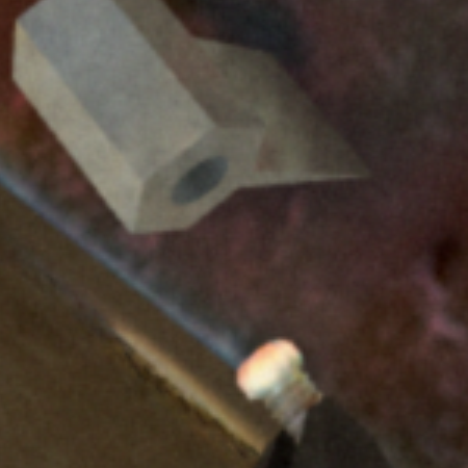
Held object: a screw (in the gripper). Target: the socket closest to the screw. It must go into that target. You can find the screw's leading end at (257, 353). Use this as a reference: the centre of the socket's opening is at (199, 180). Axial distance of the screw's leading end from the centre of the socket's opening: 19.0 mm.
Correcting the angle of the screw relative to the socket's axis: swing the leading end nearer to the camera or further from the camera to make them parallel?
Further
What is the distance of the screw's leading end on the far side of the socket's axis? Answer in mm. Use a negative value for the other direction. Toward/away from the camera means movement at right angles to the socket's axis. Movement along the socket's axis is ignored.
-3
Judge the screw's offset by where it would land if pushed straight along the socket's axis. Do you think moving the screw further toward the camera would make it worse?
Yes
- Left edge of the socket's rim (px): (172, 202)
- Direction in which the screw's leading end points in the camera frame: [-0.62, -0.77, 0.17]
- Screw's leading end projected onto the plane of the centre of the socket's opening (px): (145, 208)
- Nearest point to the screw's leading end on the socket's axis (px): (311, 321)
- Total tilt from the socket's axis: 7°
